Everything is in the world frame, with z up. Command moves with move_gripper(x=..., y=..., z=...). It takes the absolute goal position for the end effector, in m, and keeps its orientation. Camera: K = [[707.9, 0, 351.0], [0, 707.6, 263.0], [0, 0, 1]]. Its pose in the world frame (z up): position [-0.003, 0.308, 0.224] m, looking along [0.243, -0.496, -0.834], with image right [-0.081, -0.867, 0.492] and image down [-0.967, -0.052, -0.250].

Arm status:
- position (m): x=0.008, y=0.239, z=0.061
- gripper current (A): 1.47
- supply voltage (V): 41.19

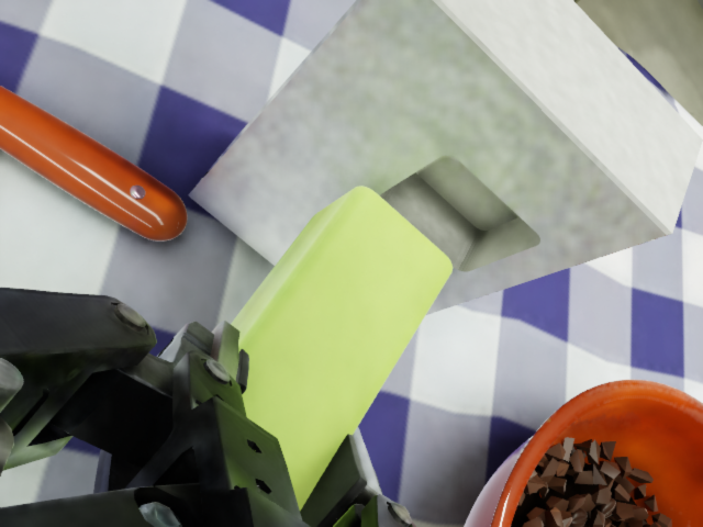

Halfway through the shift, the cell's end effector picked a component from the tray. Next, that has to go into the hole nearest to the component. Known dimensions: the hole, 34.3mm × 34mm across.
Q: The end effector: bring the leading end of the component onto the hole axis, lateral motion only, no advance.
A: move_gripper(x=0.002, y=0.231, z=0.075)
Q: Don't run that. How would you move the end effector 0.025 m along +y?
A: move_gripper(x=0.008, y=0.264, z=0.061)
